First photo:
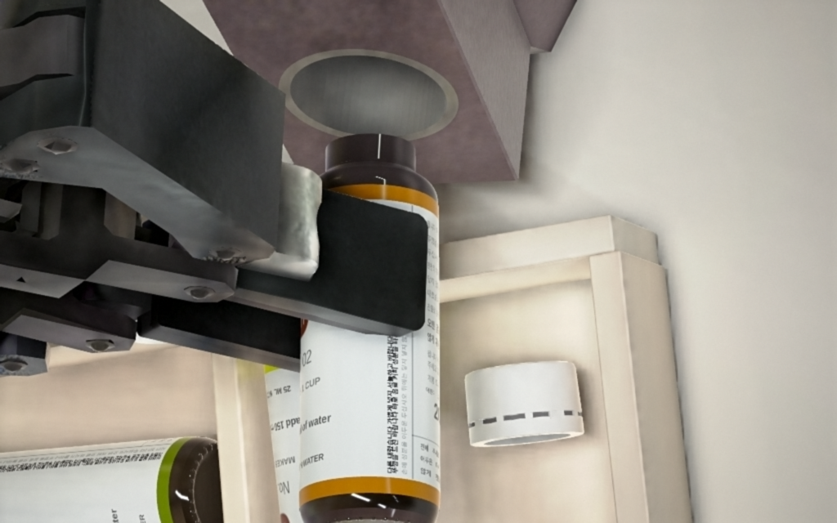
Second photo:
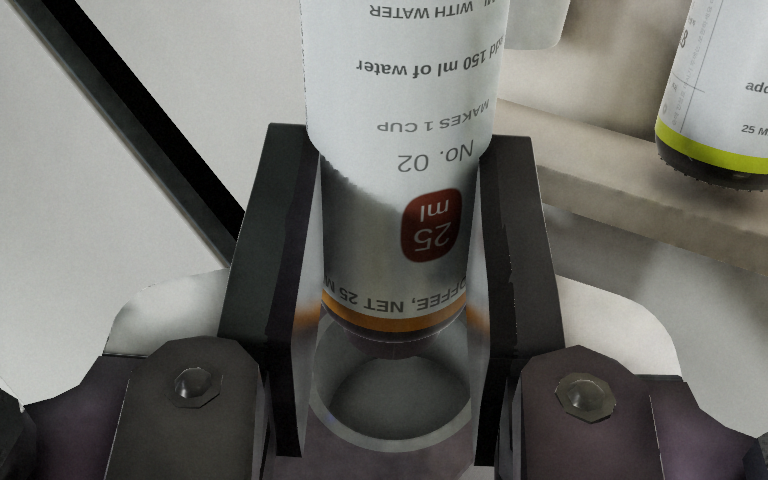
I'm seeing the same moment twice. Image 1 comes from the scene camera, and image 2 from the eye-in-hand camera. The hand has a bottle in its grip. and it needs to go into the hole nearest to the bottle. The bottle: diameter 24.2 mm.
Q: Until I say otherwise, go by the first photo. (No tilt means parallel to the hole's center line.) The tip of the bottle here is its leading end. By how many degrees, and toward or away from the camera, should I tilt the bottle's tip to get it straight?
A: 8.0 degrees, away from the camera.
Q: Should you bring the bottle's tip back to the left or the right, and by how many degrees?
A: The right, 6.2°
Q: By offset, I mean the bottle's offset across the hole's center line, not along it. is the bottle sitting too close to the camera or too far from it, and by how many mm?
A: too far from the camera, 1 mm
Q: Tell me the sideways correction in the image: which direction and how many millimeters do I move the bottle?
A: Left, 2 mm
